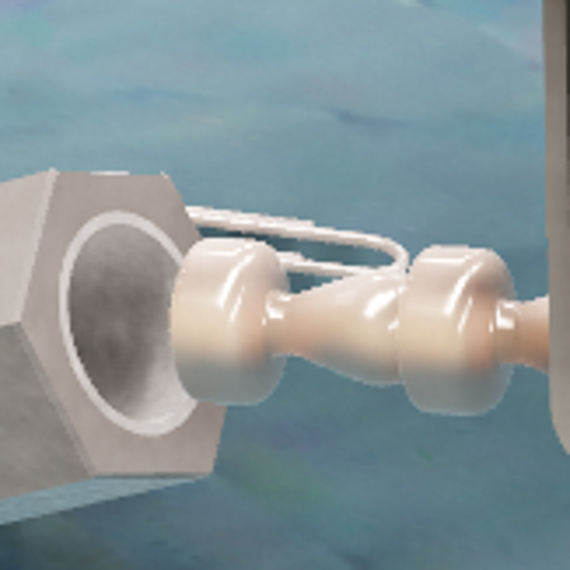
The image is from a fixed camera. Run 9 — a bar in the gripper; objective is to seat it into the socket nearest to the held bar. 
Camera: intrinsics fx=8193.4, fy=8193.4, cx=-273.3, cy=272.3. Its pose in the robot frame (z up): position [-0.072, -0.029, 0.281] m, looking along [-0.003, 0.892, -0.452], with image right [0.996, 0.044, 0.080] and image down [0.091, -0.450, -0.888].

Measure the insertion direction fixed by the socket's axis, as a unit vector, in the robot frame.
[-0.70, 0.48, -0.53]
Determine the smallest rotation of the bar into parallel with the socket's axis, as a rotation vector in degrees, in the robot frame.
[-4, -18, -11]
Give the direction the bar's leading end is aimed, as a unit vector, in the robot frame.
[-0.91, 0.36, -0.23]
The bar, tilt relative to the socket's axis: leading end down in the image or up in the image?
up
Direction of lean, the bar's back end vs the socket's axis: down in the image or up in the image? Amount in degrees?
down, 15°
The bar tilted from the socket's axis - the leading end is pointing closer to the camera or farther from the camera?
closer
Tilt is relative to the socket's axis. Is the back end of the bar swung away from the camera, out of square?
Yes
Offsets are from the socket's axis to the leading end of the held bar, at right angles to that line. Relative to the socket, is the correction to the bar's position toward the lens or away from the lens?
Away from the lens
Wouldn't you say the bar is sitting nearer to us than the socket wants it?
Yes
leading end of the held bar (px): [197, 320]
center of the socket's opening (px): [134, 323]
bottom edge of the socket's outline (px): [158, 421]
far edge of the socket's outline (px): [196, 308]
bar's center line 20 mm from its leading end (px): [480, 331]
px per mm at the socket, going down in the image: 14.9
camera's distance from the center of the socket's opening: 55.2 cm
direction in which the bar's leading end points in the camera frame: [-0.90, -0.03, 0.43]
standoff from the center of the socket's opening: 0.006 m
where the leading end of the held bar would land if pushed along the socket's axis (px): [130, 336]
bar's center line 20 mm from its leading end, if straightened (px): [430, 263]
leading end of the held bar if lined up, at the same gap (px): [201, 306]
